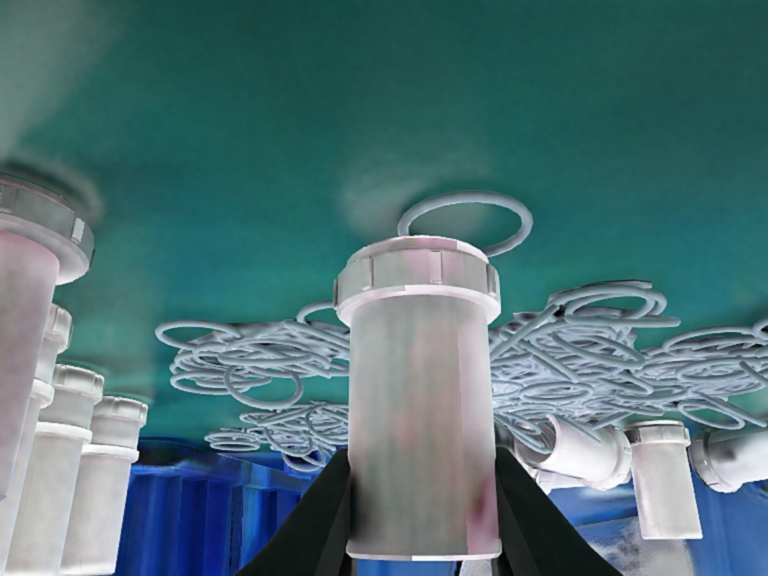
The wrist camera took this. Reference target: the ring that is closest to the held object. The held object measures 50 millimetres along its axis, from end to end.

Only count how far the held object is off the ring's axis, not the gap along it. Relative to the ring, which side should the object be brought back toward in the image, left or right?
Right
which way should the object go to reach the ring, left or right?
right
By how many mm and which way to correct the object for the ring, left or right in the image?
9 mm right
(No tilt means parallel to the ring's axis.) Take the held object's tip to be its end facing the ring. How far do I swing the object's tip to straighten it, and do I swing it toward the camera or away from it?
2°, away from the camera
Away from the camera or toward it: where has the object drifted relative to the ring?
Away from it
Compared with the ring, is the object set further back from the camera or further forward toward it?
Further back
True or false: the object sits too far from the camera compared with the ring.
True
